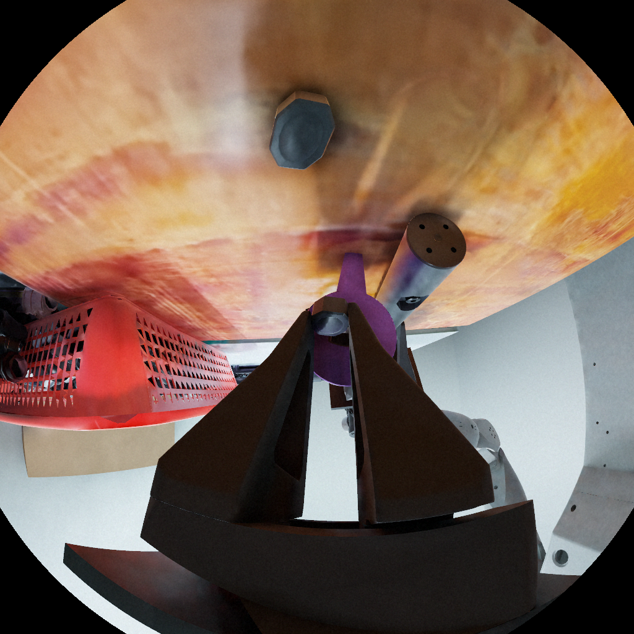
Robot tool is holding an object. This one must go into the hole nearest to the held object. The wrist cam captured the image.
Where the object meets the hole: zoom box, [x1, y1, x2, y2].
[270, 270, 390, 390]
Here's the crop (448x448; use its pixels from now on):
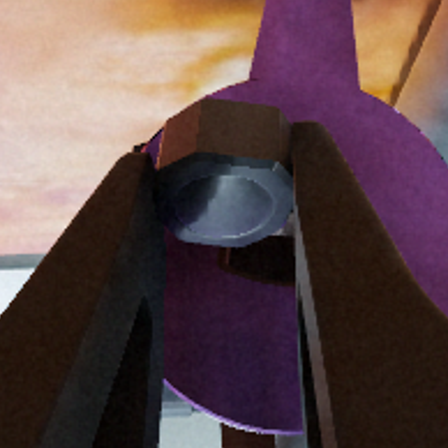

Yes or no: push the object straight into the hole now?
No. Swing the object's back end 8° left and 10° toward the bottom of the picture, pivoting on its leading end. Shift the object 9.4 mm right and 2.6 mm toward the bottom of the picture. Then slide it straight in.
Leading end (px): (212,220)
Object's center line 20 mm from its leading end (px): (236,141)
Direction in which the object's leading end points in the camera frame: [-0.08, 0.42, 0.90]
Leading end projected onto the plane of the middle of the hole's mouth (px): (213,227)
